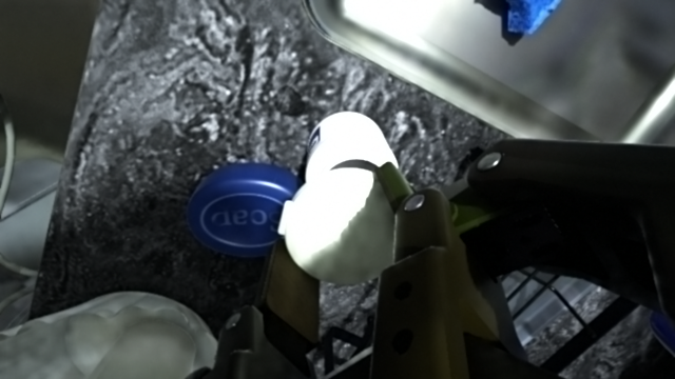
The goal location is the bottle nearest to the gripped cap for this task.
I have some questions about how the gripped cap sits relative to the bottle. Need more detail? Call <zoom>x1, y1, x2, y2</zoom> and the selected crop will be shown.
<zoom>210, 20, 490, 300</zoom>
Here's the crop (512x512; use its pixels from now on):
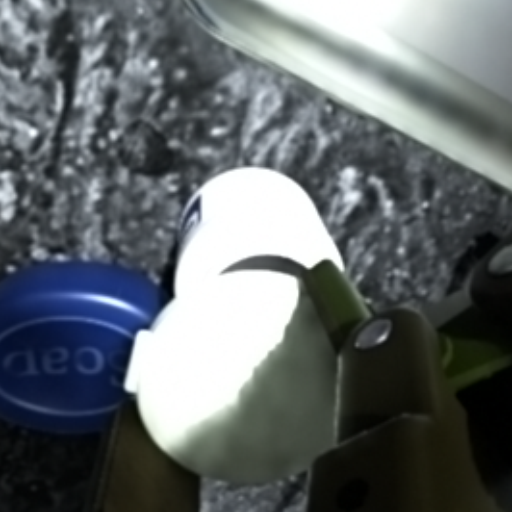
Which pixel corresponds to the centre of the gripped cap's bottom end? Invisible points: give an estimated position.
(249, 372)
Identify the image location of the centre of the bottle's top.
(264, 313)
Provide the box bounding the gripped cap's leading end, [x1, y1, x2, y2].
[139, 270, 358, 462]
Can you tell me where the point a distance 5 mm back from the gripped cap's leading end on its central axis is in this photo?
(251, 385)
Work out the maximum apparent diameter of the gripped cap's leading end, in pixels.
220 px
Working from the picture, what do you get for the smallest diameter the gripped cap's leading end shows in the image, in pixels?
190 px
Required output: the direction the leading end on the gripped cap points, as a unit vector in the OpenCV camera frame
[-0.05, -0.42, 0.90]
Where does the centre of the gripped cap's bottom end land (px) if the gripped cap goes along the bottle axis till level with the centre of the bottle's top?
(236, 281)
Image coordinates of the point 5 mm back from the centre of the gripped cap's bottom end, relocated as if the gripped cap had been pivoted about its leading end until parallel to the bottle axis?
(251, 385)
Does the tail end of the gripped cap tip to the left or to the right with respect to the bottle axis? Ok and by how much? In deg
0°
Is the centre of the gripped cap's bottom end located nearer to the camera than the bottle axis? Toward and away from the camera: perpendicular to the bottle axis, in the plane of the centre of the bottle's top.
yes
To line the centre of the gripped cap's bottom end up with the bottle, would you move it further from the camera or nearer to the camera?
further
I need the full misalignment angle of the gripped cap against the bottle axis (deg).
0°
